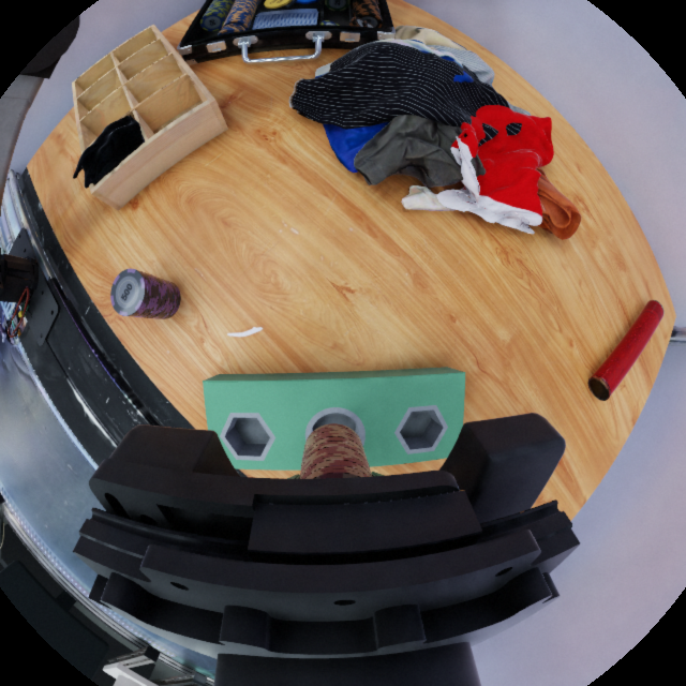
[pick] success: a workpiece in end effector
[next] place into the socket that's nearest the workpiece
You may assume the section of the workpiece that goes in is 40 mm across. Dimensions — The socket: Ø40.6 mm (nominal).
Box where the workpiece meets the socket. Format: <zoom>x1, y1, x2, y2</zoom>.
<zoom>280, 350, 420, 490</zoom>
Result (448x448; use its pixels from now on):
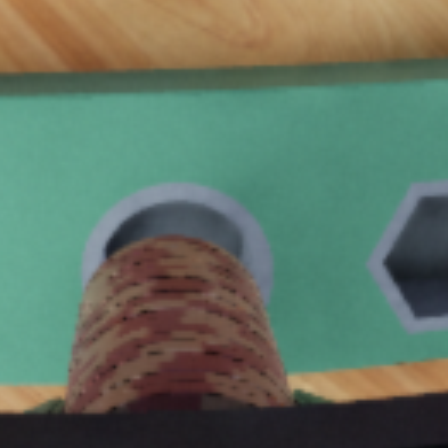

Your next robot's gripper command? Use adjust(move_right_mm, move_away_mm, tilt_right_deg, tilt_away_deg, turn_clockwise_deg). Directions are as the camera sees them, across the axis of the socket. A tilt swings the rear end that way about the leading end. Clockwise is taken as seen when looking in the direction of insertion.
adjust(2.6, 5.9, 1, -1, 0)

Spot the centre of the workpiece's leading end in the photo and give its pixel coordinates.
[171, 321]

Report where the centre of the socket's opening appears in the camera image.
[177, 276]

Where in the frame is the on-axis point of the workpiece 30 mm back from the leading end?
[176, 389]

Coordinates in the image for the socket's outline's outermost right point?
[256, 266]

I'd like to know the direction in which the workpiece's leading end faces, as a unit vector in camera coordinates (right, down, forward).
[-0.06, -0.06, 1.00]

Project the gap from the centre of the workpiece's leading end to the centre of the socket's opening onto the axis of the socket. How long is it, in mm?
Unclear at this size: about 25 to 50 mm. A closer look would help.

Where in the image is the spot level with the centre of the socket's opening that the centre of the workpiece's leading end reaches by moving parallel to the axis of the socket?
[165, 256]

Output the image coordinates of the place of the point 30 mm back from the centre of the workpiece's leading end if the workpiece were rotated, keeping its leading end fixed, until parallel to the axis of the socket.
[178, 385]

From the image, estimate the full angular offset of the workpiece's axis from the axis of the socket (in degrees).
2°
